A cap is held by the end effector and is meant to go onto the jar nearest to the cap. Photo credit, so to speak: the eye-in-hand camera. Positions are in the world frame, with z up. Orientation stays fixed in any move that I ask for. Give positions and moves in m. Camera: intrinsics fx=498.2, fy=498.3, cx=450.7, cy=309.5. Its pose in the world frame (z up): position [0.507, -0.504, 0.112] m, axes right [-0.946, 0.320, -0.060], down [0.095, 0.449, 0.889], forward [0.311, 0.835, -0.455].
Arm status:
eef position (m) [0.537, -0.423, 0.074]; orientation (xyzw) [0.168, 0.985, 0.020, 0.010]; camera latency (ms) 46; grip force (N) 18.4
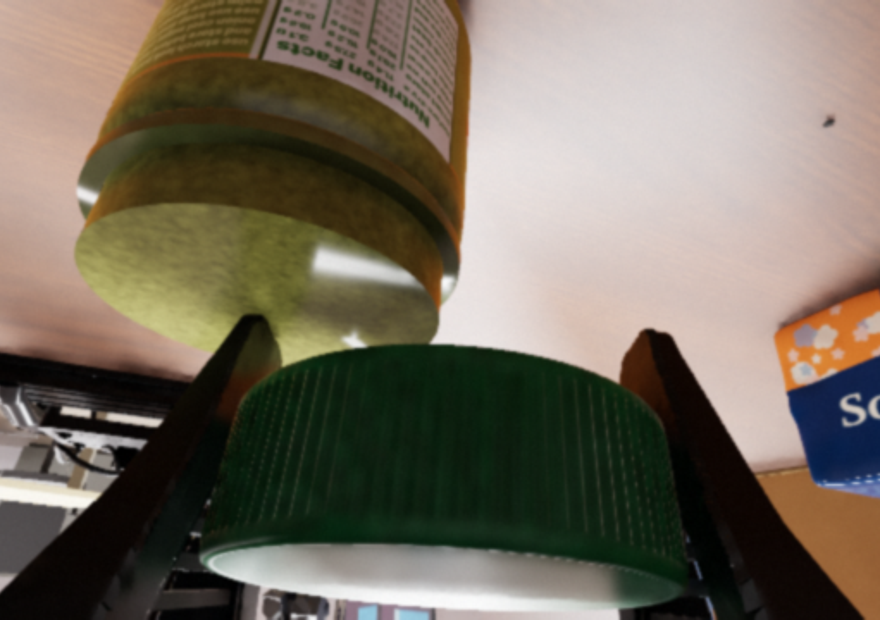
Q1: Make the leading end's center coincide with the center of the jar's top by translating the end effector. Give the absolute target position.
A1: [0.566, -0.438, 0.054]
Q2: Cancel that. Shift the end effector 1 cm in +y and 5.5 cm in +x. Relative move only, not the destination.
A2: [0.055, 0.010, 0.000]
